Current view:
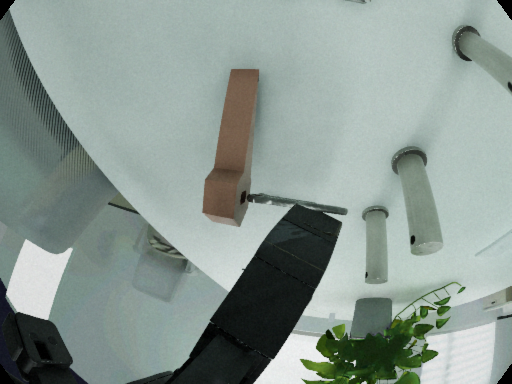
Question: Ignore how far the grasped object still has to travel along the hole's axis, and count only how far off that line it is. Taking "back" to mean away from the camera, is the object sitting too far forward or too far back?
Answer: too far back

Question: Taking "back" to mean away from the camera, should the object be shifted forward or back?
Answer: forward
